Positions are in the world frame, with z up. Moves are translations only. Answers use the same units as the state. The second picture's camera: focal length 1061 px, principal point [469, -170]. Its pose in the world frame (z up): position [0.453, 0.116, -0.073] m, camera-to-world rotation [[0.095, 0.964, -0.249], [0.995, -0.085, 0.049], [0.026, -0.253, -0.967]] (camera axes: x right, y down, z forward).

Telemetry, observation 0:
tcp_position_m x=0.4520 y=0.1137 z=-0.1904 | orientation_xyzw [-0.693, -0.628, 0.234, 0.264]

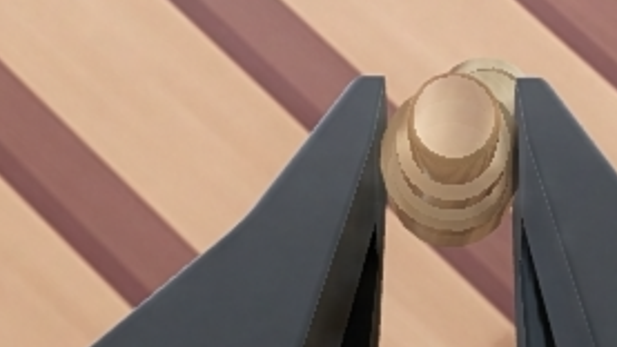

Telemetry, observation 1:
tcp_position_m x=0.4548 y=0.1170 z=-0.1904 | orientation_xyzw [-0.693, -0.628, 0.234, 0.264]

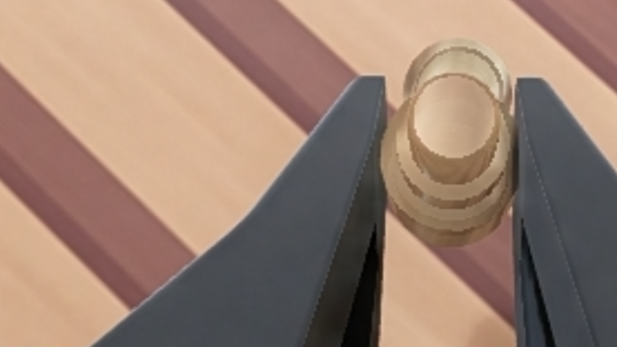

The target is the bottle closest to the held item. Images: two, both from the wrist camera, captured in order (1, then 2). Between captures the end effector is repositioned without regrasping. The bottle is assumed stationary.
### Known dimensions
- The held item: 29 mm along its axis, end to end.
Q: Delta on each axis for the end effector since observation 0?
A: x=0.0028 y=0.0033 z=0.0000

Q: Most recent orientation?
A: [-0.693, -0.628, 0.234, 0.264]

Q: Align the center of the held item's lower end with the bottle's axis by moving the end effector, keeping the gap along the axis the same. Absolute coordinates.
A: x=0.4458 y=0.1189 z=-0.1904
